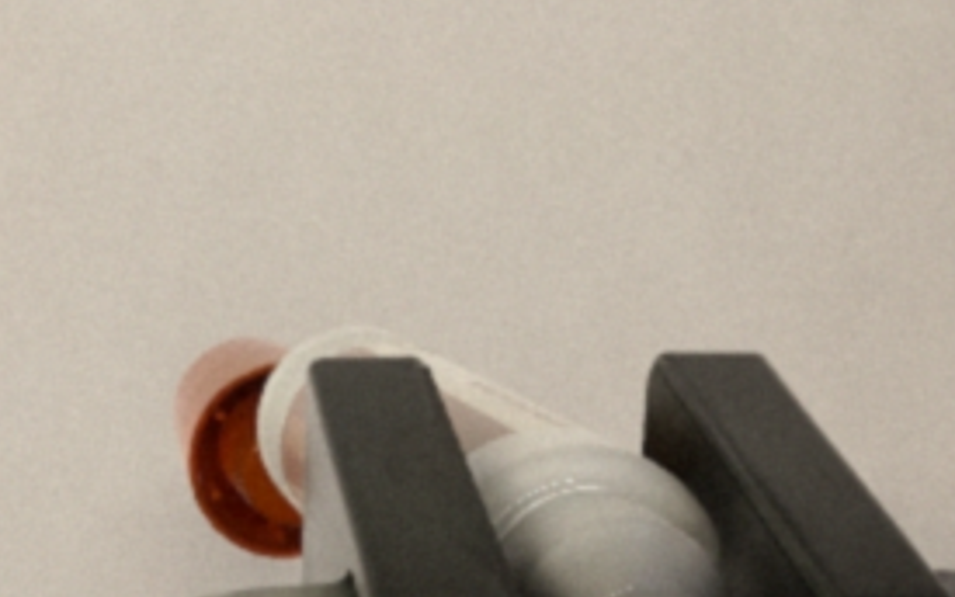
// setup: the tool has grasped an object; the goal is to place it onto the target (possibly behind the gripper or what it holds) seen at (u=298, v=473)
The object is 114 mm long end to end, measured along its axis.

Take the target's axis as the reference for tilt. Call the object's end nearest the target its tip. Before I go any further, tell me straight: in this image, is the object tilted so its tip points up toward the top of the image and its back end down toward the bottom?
No
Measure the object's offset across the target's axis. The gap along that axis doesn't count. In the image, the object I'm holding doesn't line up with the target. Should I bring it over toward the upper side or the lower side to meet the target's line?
lower
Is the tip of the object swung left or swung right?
It's swung right.
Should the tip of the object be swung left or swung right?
It should be swung left.
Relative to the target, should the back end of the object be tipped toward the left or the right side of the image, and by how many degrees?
Toward the right side, 3 degrees
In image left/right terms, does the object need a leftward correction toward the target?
Yes
